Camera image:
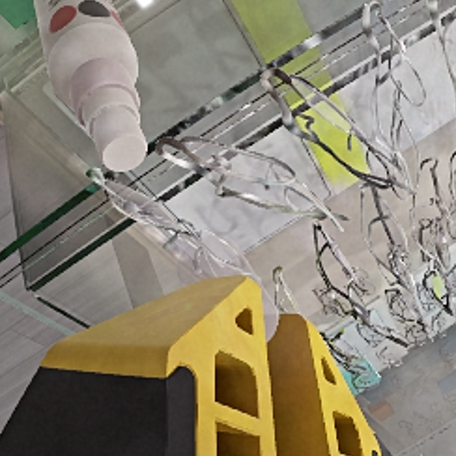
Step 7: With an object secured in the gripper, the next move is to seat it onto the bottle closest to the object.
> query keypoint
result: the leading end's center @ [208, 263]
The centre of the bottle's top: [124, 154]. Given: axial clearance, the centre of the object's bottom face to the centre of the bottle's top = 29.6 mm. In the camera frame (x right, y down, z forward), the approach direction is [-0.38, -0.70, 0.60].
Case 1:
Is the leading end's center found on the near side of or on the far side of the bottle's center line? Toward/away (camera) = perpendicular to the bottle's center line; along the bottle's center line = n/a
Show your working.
Leading end at [208, 263], bottle at [124, 154]
Gap along the axis ≈ 29.6 mm
Pushed straight on, it lands at [173, 184]
Its miss has a component of 46.7 px to the far side
Scale that way ≈ 2.76 px/mm
Offset = 46.7 / 2.76 = 16.9 mm
Answer: Far side
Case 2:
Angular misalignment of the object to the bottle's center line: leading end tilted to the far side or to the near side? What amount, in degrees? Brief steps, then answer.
If it were straight, the object would be seen about 54° from end-on
It's seen about 42° from end-on
Its tail end leans 54 - 42 = 12° to the near side, so its leading end points to the far side
Answer: Far side, 12°
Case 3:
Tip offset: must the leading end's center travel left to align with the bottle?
Yes
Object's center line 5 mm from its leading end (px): [215, 275]
